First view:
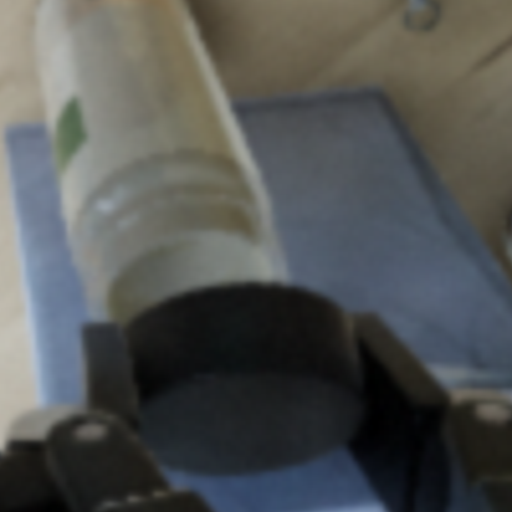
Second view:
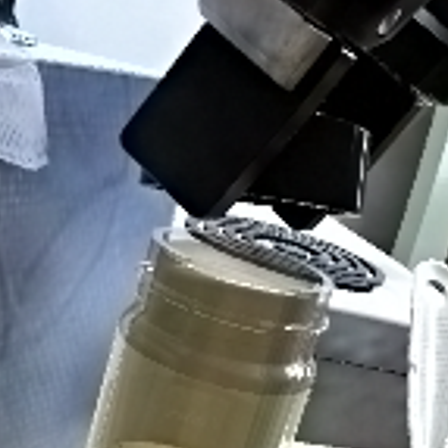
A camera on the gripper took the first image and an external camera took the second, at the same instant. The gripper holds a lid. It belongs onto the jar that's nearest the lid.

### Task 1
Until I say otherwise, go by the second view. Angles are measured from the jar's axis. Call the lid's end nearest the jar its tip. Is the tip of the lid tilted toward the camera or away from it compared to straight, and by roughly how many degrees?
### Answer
Toward the camera, 10°
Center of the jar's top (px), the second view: (243, 257)

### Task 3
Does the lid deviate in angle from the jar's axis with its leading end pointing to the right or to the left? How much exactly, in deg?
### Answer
Right, 8°
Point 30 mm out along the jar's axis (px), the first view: (231, 436)
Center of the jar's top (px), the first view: (191, 303)
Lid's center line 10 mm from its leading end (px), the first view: (238, 398)

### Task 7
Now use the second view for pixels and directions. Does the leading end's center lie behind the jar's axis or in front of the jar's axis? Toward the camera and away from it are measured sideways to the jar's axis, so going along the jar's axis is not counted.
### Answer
In front

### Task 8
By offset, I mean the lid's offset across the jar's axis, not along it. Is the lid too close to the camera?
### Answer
Yes.
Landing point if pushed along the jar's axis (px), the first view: (216, 300)
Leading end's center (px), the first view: (231, 347)
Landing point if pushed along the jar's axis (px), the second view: (234, 259)
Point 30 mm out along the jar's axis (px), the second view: (285, 107)
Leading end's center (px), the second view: (250, 200)
